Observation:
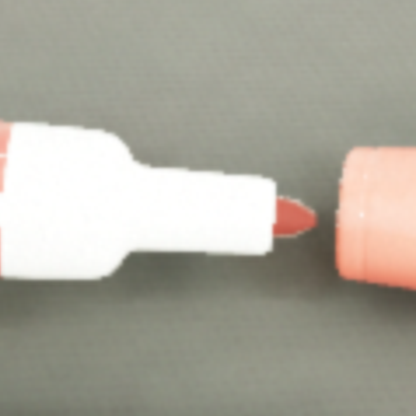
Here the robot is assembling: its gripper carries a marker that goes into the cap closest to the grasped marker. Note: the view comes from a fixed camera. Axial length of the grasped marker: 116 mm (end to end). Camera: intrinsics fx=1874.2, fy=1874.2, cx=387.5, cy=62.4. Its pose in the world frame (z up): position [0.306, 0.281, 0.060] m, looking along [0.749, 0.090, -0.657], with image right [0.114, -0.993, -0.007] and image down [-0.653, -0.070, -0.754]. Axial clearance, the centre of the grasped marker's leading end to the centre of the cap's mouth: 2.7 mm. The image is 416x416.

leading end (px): [315, 219]
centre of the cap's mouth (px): [345, 212]
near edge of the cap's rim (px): [339, 212]
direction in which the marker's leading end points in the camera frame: [0.99, 0.07, 0.12]
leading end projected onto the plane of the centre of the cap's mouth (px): [338, 221]
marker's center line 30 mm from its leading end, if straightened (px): [62, 199]

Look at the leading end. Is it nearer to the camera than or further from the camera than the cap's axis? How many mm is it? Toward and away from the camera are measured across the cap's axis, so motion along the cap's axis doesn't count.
Unclear from this view: somewhere between 20.0 mm nearer and 4.0 mm nearer. I'd look again from closer, or from another side.

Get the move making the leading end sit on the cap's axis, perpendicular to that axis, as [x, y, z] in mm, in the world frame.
[5.5, 0.0, -4.1]

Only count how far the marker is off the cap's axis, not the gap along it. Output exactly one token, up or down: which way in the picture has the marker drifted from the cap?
down

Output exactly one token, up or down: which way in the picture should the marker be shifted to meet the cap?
up

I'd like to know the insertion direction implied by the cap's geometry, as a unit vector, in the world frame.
[0.00, -1.00, 0.00]

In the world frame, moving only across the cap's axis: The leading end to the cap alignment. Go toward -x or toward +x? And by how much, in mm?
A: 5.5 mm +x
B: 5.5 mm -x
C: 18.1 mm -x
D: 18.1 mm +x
A

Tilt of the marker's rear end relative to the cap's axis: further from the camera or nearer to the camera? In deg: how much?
nearer, 12.2 degrees

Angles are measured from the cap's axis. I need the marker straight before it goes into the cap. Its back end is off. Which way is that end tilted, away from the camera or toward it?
Toward the camera.

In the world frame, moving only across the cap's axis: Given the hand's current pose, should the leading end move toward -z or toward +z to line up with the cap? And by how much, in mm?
-z, 4.1 mm
